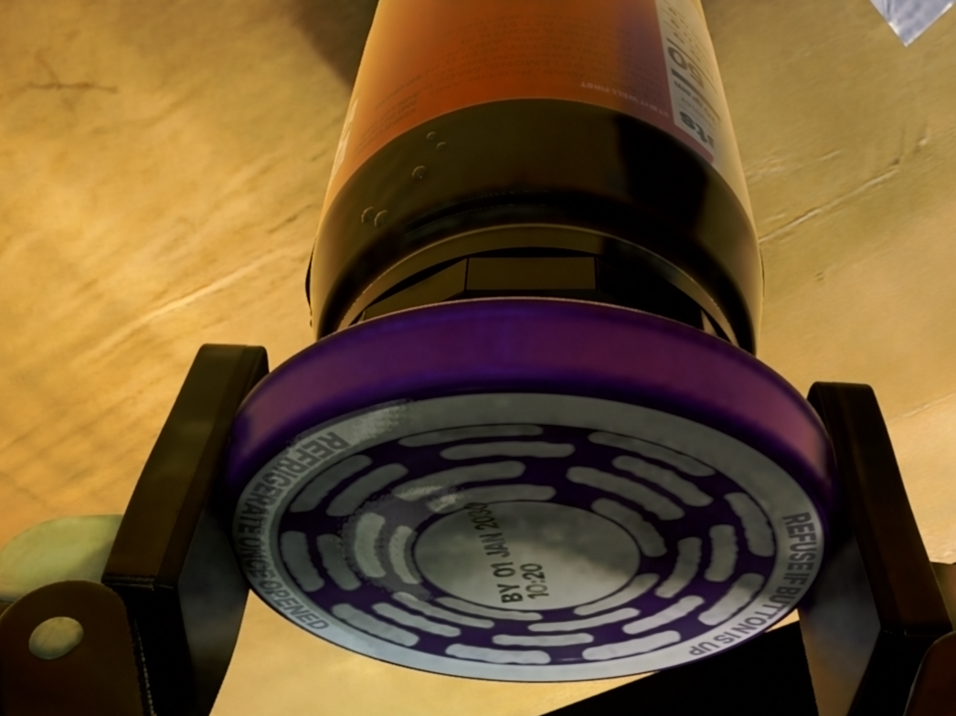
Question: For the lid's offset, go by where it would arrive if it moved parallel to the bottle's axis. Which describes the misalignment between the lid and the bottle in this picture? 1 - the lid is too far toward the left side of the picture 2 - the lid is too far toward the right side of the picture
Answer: 1
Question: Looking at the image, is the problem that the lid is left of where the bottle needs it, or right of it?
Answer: It's left of it.
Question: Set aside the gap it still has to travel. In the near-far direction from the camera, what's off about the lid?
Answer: It's too near the camera.
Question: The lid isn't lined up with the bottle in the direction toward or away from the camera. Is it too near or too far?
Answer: Too near
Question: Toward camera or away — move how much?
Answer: 15.8 mm away from the camera.
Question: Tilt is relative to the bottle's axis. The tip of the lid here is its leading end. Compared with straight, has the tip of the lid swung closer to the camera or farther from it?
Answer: closer
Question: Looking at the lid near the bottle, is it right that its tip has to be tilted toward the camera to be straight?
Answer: No
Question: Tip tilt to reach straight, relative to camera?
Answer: 11° away from the camera.
